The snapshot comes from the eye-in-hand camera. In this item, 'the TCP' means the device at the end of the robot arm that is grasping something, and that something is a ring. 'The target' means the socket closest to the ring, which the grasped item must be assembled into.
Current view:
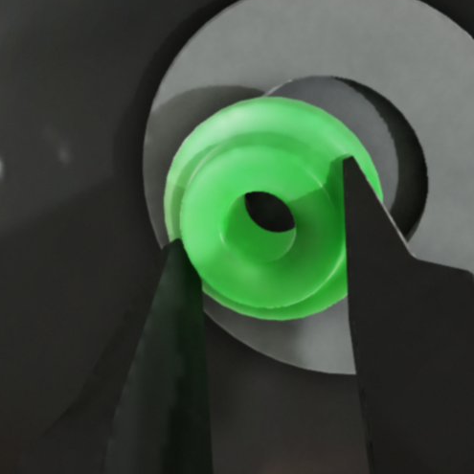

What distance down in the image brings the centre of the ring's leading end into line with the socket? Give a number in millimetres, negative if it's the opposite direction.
-1.0
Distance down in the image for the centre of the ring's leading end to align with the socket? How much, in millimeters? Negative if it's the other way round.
-1.0
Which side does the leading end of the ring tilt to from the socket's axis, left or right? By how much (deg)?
left, 4°
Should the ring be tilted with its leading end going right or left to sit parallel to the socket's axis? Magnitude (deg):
right, 4°
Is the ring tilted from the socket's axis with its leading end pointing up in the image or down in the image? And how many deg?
up, 3°
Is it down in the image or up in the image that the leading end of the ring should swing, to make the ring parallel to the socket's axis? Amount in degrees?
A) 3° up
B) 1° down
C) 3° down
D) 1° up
C
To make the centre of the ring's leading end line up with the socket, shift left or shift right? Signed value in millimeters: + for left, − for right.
-4.7
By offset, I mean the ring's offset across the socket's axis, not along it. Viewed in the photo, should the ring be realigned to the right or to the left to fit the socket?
Right
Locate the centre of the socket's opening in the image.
[323, 177]
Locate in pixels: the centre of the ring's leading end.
[275, 200]
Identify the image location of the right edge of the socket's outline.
[428, 183]
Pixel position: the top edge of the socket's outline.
[323, 75]
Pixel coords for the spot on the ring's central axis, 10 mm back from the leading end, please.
[262, 221]
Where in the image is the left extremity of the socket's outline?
[226, 171]
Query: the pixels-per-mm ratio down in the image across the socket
5.8
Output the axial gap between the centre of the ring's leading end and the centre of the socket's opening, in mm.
14.0 mm
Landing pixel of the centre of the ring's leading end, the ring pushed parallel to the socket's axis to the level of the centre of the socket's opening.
[296, 181]
